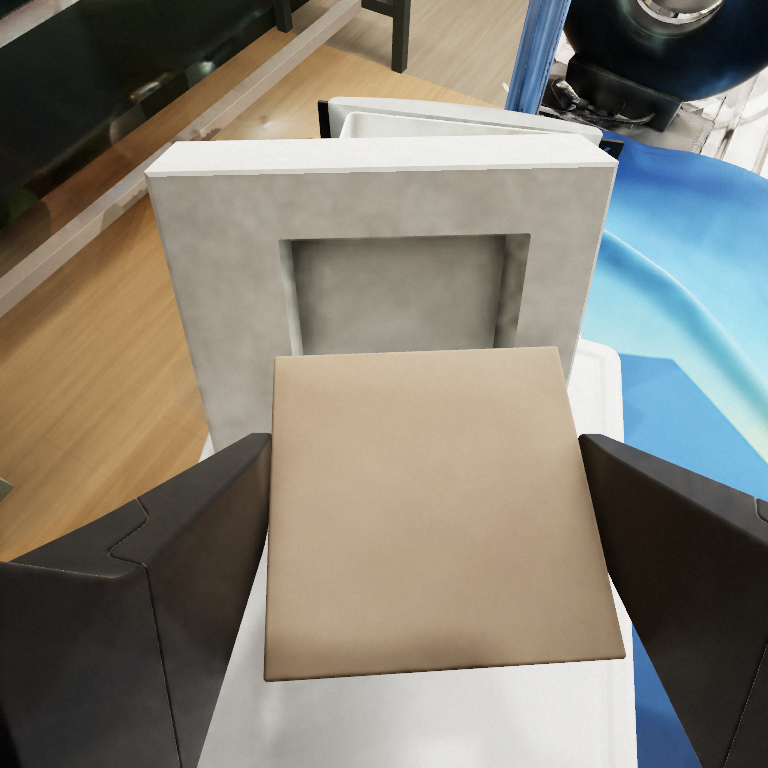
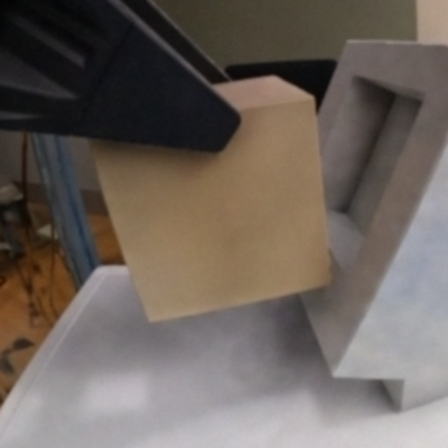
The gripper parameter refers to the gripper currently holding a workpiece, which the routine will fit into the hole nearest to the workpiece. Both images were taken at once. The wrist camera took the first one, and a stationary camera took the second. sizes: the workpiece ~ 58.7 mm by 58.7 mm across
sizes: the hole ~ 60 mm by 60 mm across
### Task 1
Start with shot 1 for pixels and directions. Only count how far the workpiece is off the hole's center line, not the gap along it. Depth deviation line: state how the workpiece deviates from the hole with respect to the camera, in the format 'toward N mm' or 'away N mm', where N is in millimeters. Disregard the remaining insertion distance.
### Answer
away 8.3 mm

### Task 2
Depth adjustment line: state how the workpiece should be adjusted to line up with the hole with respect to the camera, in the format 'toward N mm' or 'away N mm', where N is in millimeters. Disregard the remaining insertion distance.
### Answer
toward 8.3 mm

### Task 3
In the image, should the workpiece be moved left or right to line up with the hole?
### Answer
Right

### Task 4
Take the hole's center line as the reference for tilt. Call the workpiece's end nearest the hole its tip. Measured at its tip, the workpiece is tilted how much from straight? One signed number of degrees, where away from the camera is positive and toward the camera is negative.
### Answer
-28°
